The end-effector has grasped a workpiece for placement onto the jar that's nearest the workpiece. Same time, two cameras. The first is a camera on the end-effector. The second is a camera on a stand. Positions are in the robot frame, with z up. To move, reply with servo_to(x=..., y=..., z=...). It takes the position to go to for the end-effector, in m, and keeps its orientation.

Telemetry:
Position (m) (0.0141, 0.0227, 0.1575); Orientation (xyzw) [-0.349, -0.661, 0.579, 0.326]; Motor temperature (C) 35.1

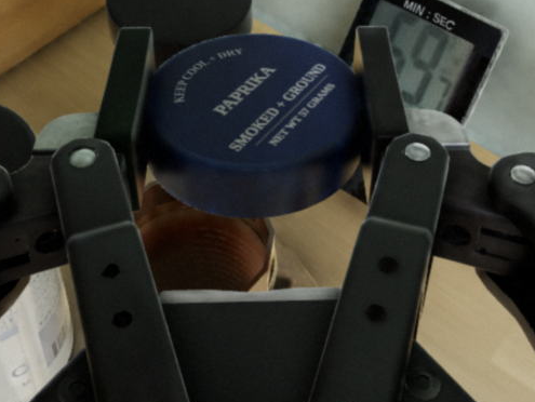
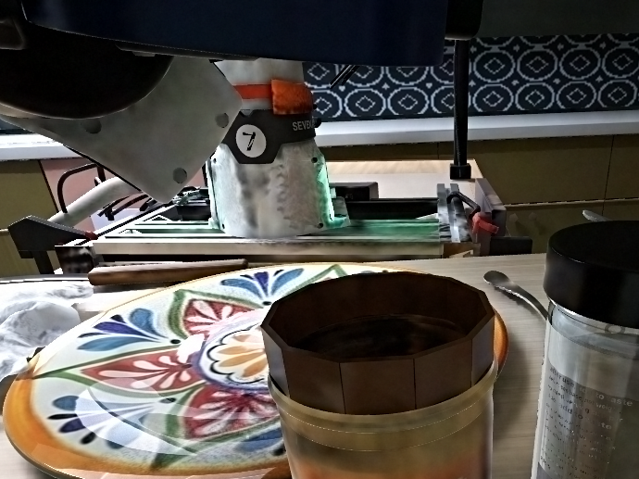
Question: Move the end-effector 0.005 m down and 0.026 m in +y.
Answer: servo_to(x=0.0141, y=0.0487, z=0.1525)
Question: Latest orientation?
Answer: [-0.349, -0.661, 0.579, 0.326]
